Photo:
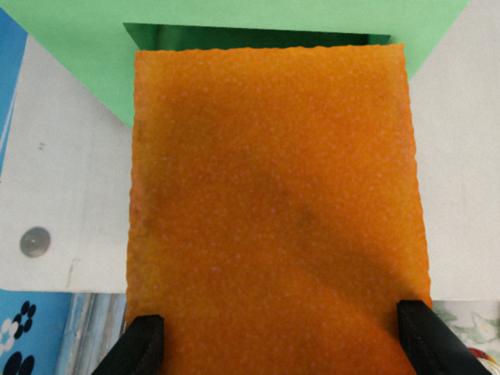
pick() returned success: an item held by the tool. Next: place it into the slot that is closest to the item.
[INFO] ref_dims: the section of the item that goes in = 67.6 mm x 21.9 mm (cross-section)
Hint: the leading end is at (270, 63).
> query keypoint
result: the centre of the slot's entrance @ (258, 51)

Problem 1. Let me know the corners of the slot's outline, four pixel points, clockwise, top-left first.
(121, 22), (391, 34), (370, 75), (149, 66)
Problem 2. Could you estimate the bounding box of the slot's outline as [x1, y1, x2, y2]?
[121, 22, 391, 75]
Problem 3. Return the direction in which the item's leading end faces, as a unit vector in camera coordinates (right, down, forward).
[-0.04, -0.99, 0.16]
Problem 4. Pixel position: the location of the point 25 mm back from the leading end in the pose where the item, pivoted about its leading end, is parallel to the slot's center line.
(266, 150)
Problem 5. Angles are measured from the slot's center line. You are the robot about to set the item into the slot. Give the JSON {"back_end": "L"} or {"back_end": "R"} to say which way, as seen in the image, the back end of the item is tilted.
{"back_end": "R"}
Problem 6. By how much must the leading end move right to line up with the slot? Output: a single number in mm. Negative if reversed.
-3.5
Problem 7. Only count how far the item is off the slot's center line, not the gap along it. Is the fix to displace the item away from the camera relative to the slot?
Yes
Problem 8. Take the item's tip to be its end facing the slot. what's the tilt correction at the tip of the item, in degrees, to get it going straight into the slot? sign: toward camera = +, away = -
-5°
